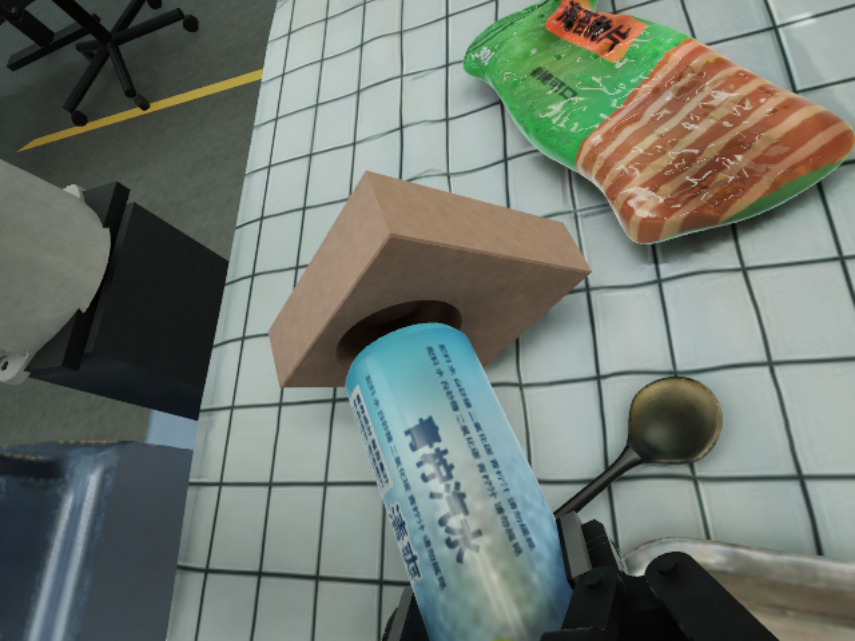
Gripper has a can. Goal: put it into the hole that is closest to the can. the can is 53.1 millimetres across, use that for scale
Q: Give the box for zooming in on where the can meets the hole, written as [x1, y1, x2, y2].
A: [150, 141, 650, 641]
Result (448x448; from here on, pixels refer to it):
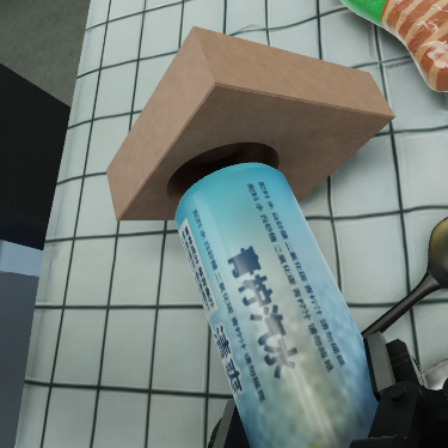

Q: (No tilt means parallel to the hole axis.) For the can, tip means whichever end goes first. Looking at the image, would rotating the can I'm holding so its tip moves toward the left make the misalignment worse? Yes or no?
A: Yes

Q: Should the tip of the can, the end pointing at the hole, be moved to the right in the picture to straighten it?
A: Yes

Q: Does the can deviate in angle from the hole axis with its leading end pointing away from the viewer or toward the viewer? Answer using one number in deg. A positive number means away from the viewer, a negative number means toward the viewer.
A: -1

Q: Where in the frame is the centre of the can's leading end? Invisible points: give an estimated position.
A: [227, 192]

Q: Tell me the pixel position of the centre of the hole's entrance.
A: [224, 177]

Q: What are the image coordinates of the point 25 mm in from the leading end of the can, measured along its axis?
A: [247, 240]

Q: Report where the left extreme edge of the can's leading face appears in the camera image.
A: [178, 212]

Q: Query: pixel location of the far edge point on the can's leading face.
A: [234, 212]

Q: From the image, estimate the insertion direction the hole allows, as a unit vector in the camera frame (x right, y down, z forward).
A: [-0.31, -0.82, 0.49]

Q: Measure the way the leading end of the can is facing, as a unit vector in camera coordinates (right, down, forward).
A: [-0.36, -0.80, 0.47]

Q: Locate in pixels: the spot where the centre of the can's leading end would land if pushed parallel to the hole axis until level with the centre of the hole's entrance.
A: [222, 177]

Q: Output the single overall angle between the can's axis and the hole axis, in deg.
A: 3°
